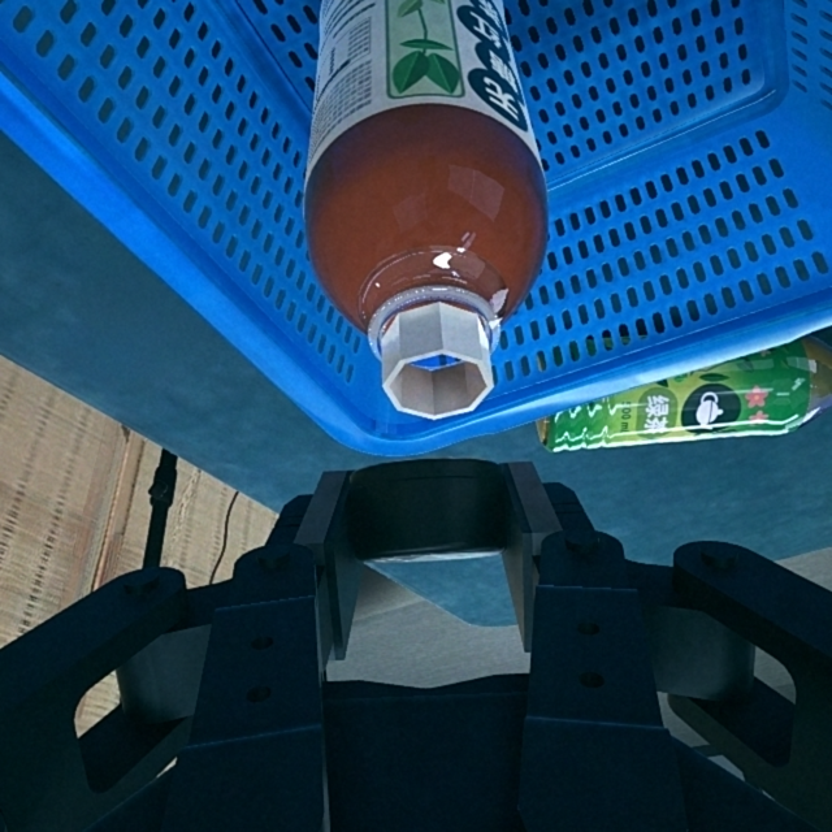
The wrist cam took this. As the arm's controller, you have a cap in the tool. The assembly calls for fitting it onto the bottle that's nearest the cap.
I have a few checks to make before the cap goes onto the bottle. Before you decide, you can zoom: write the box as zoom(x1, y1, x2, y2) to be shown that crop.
zoom(200, 220, 610, 630)
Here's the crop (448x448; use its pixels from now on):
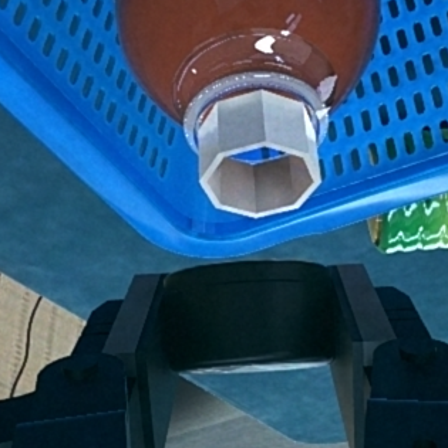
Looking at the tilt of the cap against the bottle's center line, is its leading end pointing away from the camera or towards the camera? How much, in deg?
22 degrees towards
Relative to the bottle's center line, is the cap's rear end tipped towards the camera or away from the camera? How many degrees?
22 degrees away
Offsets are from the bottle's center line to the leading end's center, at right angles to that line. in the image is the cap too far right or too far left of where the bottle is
too far left
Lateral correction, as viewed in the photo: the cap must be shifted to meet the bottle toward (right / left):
Right
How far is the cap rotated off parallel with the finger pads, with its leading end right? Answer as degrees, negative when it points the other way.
-1
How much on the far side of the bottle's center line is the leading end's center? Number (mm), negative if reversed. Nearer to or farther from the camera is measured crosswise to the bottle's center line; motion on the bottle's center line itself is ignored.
-5
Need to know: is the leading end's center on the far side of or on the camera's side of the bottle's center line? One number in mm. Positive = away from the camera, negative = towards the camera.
-5
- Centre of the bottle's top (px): [260, 182]
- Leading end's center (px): [247, 274]
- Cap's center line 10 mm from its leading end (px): [250, 329]
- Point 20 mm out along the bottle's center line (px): [266, 263]
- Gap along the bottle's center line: 25 mm
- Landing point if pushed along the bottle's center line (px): [241, 168]
